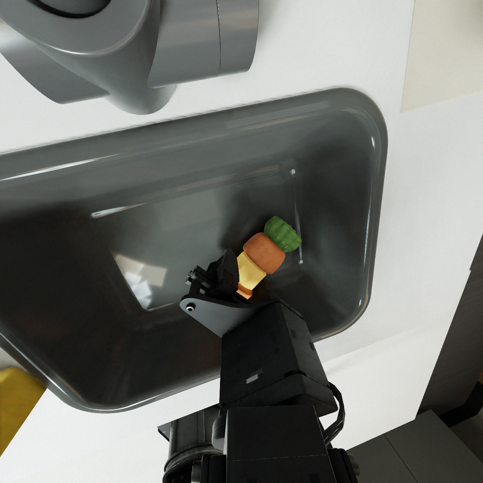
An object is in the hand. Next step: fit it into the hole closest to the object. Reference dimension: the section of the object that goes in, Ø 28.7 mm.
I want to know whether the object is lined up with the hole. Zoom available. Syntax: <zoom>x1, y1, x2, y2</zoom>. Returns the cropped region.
<zoom>200, 220, 300, 320</zoom>
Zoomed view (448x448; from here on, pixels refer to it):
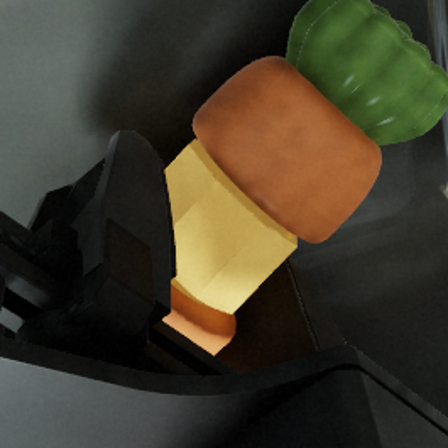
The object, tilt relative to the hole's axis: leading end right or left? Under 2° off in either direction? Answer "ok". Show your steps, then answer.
Leading end at (244, 189)
10 mm back along its center line: (211, 225)
If it were straight, that would be at (210, 225)
The difference has a component of 0.5 px right
At about 5.01 px/mm, that's 0.5 / 5.01 = 0.1 mm
Its back end leans asin(0.1 / 10) = 1° that way, so its leading end points left
Answer: ok
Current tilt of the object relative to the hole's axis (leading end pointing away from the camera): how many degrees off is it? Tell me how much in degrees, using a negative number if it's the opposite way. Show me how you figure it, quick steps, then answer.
Leading end at (244, 189)
10 mm back along its center line: (211, 225)
If it were straight, that would be at (210, 225)
The difference has a component of 0.1 px closer to the camera
At about 1.11 px/mm, that's 0.1 / 1.11 = 0.1 mm
Its back end leans asin(0.1 / 10) = 1° that way, so its leading end points farther from the camera
Answer: 1
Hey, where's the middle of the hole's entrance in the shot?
(252, 183)
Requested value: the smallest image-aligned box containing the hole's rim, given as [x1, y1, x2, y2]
[196, 131, 306, 237]
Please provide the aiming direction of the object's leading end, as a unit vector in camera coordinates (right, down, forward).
[0.67, -0.74, -0.12]
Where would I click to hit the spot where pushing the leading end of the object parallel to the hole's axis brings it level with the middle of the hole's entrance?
(250, 183)
